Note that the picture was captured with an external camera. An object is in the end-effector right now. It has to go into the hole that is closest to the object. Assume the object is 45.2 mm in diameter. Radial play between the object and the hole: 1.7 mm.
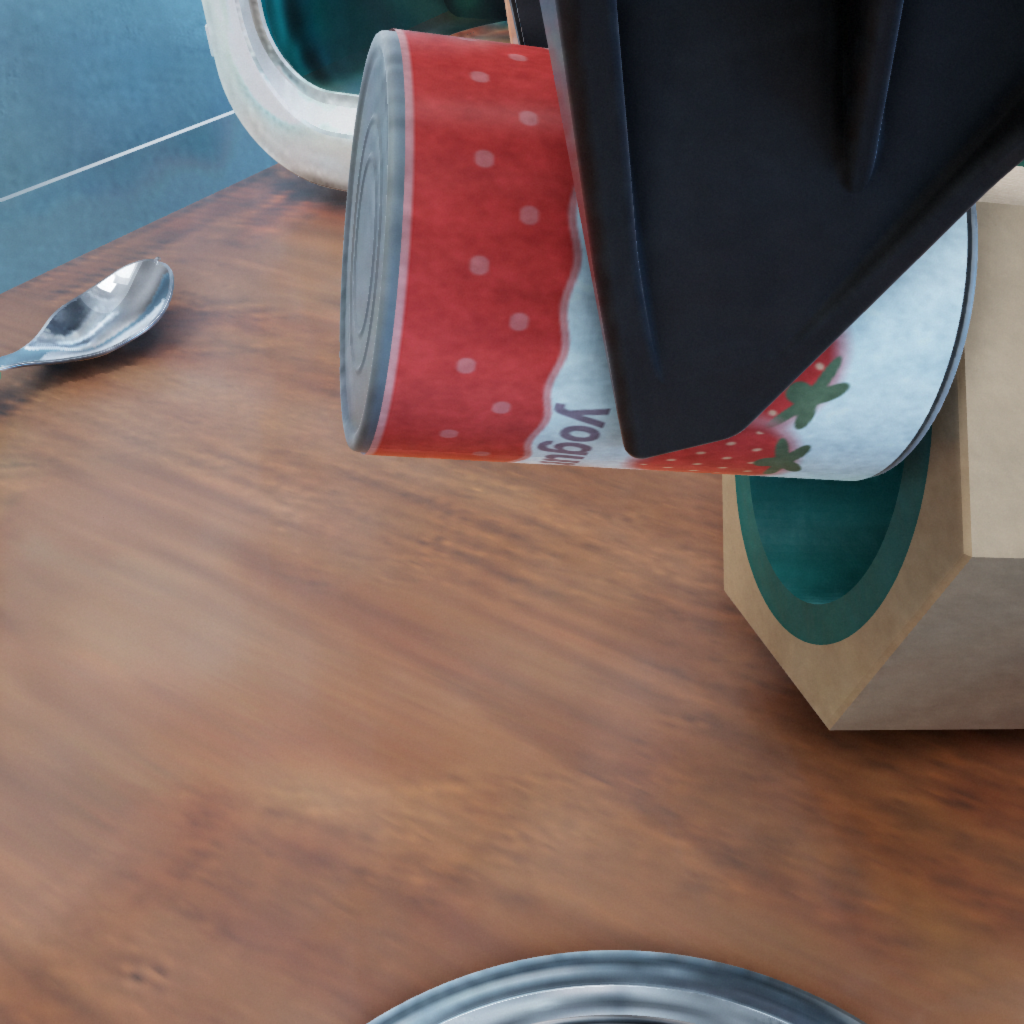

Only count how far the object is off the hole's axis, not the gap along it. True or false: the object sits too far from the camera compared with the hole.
False

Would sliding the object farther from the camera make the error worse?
No

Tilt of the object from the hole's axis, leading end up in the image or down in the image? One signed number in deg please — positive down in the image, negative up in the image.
1
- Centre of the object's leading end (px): [874, 292]
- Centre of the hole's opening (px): [818, 430]
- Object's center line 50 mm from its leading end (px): [462, 255]
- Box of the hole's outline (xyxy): [748, 253, 908, 604]
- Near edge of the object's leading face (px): [977, 286]
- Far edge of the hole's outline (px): [749, 418]
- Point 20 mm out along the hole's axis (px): [683, 423]
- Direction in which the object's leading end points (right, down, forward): [0.97, 0.05, 0.22]

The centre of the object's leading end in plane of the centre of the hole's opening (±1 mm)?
No
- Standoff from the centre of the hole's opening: 6 mm
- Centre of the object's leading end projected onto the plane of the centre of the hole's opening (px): [922, 296]
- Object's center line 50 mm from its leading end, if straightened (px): [462, 261]
